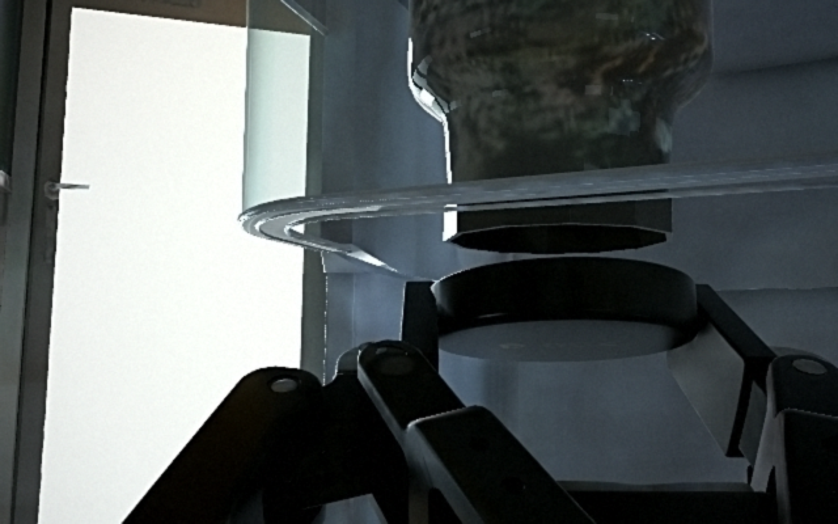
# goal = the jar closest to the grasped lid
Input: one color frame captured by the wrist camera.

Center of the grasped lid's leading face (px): (557, 292)
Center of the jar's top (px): (556, 242)
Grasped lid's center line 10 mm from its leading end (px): (558, 335)
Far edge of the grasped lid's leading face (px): (557, 318)
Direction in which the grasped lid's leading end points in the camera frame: [0.01, -0.96, 0.28]
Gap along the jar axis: 0.012 m
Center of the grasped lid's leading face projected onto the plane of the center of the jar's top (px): (557, 240)
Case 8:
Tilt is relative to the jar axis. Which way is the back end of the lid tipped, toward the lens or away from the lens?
Toward the lens
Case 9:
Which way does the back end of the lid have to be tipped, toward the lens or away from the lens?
Away from the lens
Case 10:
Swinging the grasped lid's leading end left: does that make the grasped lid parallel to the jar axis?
No
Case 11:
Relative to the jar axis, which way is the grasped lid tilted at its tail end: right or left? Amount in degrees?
2 degrees right
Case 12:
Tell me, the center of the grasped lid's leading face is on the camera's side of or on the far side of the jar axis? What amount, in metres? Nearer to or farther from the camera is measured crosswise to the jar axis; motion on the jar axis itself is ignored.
Can't tell exactly from this view: probably between 0.004 m to the camera's side and 0.006 m to the far side. I'd look again from closer, or from another side.
